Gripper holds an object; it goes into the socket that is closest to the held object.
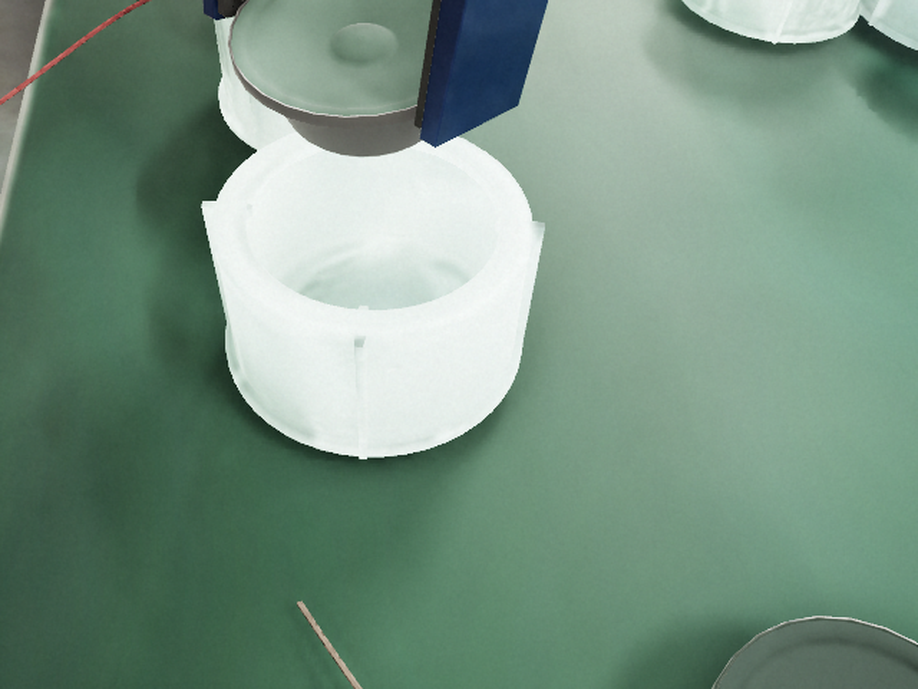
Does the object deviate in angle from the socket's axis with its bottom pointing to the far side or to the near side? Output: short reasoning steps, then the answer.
Bottom at [369, 107]
10 mm back along its center line: [365, 68]
If it were straight, that would be at [368, 66]
The difference has a component of 2.4 px to the near side
At about 2.8 px/mm, that's 2.4 / 2.8 = 0.9 mm
Its top leans asin(0.9 / 10) = 5° that way, so its bottom points to the far side
So: far side

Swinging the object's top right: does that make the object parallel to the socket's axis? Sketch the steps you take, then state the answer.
Bottom at [369, 107]
10 mm back along its center line: [365, 68]
If it were straight, that would be at [368, 66]
The difference has a component of 3.7 px left
At about 4.91 px/mm, that's 3.7 / 4.91 = 0.8 mm
Its top leans asin(0.8 / 10) = 5° that way, so its bottom points right
So: yes

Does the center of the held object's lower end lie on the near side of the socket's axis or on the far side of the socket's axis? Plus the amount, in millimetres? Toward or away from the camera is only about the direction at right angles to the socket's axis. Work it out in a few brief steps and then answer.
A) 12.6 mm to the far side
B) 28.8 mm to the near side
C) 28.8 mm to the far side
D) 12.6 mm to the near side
Bottom at [369, 107], socket at [374, 213]
Gap along the axis ≈ 4.1 mm
Pushed straight in, it lands at [369, 123]
Its miss has a component of 90.0 px to the far side
Scale that way ≈ 3.12 px/mm
Offset = 90.0 / 3.12 = 28.8 mm
So: C

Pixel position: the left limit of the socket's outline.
[244, 213]

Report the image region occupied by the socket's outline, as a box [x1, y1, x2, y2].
[245, 134, 499, 306]

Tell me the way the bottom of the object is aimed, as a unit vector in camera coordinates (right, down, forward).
[0.00, 0.56, 0.83]
